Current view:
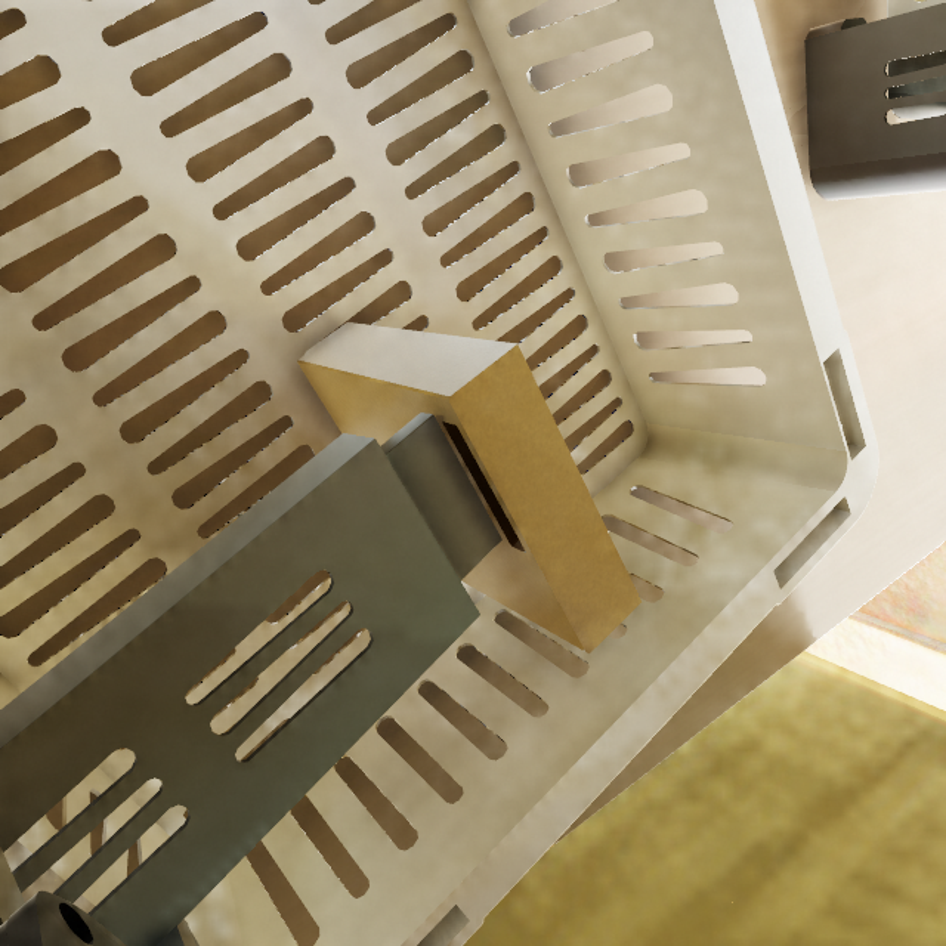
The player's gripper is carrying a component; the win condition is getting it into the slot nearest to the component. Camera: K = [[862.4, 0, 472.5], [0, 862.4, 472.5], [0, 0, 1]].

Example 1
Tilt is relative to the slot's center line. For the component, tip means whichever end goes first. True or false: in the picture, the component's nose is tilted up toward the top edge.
True
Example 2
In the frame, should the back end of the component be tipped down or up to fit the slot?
up
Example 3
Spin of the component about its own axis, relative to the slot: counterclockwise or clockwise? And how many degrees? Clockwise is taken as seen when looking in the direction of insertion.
Counterclockwise, 1°
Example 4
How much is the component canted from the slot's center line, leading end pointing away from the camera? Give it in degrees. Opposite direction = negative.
+6
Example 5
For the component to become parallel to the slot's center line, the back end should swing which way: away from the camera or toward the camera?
Away
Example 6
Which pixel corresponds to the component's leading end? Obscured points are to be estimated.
(462, 478)
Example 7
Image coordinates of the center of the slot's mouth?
(485, 489)
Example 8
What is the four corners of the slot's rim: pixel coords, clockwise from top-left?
(441, 421), (456, 425), (526, 553), (511, 546)
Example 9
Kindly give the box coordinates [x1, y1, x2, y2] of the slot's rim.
[441, 421, 526, 553]
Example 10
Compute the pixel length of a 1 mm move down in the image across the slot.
4.2
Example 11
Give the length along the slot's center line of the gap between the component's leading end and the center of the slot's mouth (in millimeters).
3 mm
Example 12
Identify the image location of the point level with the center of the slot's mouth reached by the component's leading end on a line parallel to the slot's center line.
(470, 471)
